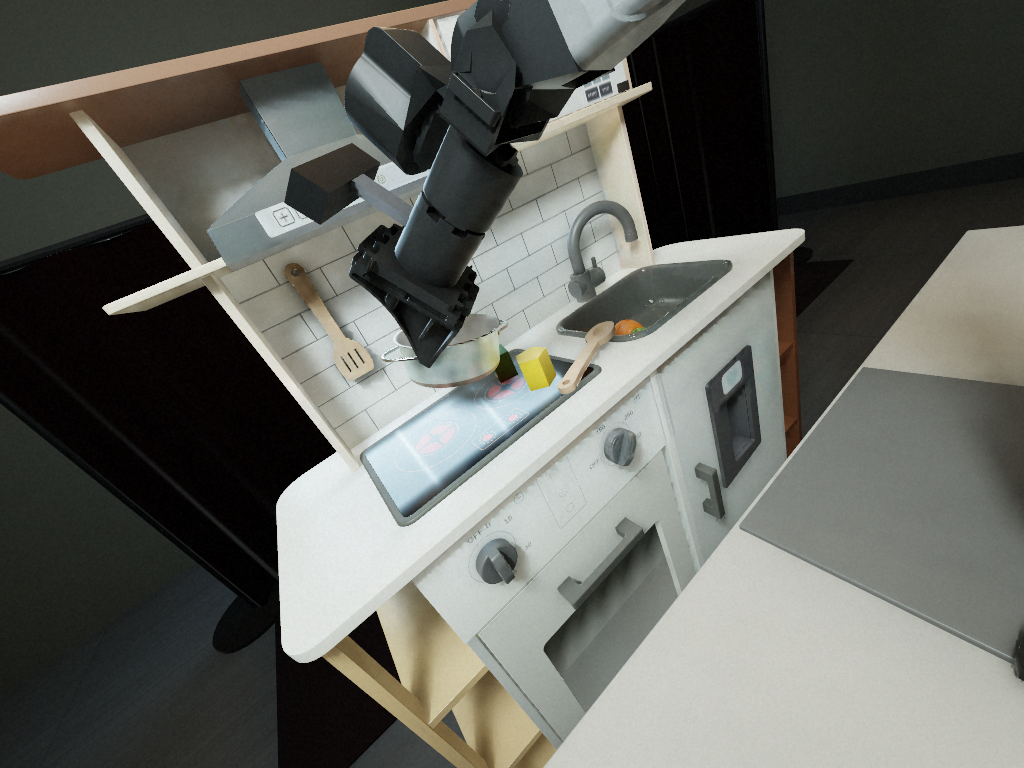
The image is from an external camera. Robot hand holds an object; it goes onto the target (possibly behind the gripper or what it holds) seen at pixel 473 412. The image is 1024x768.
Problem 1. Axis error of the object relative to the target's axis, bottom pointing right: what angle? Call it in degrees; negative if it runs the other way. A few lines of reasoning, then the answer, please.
Bottom at (455, 370)
30 mm back along its center line: (450, 347)
If it were straight, that would be at (444, 349)
The difference has a component of 6.8 px right
At about 0.86 px/mm, that's 6.8 / 0.86 = 7.9 mm
Its top leans asin(7.9 / 30) = 15° that way, so its bottom points left
Answer: -15
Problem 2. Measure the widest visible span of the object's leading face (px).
84
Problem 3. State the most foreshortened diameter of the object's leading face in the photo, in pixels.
32
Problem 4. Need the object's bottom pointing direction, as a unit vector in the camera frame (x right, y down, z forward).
[0.12, 0.89, 0.43]
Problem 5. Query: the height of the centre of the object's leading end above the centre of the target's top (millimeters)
57.1
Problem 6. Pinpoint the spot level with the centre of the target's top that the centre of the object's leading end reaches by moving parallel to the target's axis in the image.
(475, 407)
